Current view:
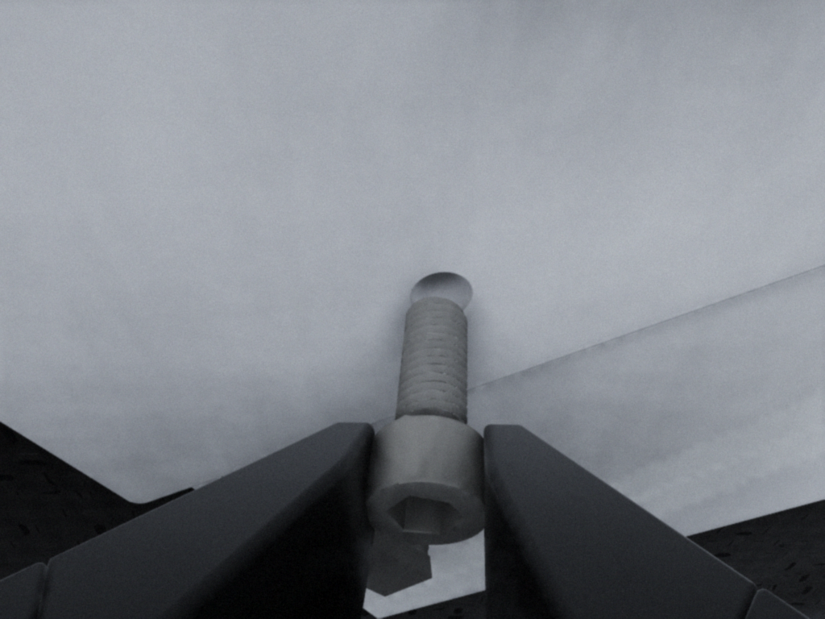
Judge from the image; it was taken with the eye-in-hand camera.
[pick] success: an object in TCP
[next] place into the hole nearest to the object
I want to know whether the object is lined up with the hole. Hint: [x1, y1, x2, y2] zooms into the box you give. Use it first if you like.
[260, 100, 680, 520]
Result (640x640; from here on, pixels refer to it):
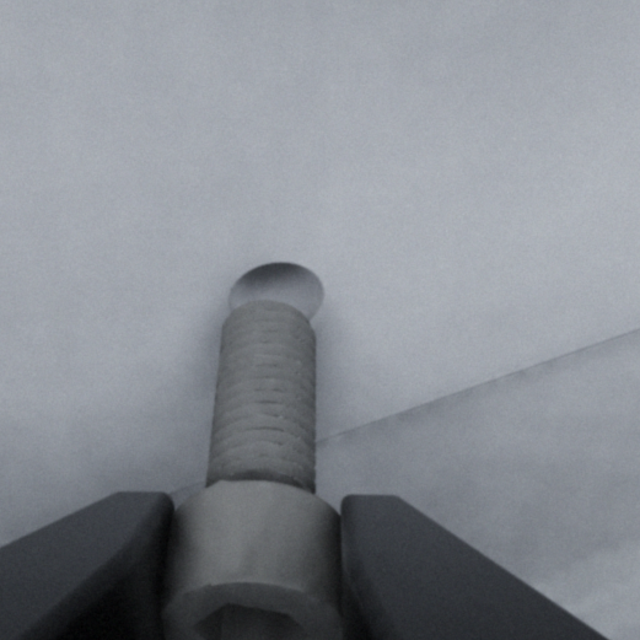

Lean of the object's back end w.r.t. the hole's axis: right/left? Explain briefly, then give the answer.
Leading end at (268, 334)
20 mm back along its center line: (258, 529)
If it were straight, that would be at (299, 528)
The difference has a component of 40.5 px left
At about 13.92 px/mm, that's 40.5 / 13.92 = 2.9 mm
Its back end leans asin(2.9 / 20) = 8° that way, so its leading end points right
So: left

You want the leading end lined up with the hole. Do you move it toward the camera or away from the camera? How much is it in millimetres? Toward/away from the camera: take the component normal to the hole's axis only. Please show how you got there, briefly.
Leading end at (268, 334), hole at (276, 300)
Gap along the axis ≈ 8.1 mm
Pushed straight in, it lands at (259, 273)
Its miss has a component of 28.9 px toward the camera
Scale that way ≈ 7.88 px/mm
Offset = 28.9 / 7.88 = 3.7 mm
So: away, 3.7 mm

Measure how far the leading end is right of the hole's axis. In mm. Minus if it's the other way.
-1.2
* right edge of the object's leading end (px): (316, 331)
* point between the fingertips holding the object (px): (276, 536)
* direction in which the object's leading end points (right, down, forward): [0.07, -0.69, 0.72]
